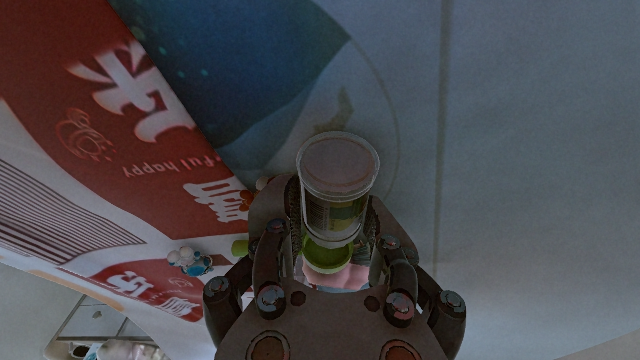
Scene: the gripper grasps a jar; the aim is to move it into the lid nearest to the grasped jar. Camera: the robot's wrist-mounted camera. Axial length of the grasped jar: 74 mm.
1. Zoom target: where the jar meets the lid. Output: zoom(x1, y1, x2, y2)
zoom(240, 80, 470, 310)
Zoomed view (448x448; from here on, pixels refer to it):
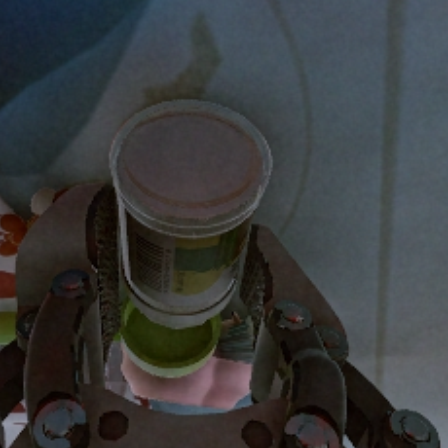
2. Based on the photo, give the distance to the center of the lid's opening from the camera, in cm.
20.4 cm
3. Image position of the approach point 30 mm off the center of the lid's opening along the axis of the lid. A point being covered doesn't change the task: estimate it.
(173, 278)
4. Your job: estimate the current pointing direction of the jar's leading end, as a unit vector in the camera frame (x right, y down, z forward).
[-0.01, 0.61, 0.79]
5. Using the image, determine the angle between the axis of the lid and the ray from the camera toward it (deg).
29.0
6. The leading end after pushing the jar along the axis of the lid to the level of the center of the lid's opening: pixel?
(174, 314)
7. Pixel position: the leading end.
(177, 282)
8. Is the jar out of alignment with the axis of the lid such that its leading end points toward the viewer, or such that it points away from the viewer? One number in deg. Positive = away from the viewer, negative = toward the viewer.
5.8
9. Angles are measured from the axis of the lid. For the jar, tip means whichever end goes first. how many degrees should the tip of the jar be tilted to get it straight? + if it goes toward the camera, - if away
+5.8°
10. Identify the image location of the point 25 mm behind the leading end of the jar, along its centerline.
(181, 249)
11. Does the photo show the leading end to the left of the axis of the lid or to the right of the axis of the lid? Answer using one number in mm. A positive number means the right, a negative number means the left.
1.8
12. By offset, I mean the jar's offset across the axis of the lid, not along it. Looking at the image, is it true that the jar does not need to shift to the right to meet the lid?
Yes
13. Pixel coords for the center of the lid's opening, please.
(169, 318)
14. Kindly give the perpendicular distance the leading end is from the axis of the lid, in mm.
3.0
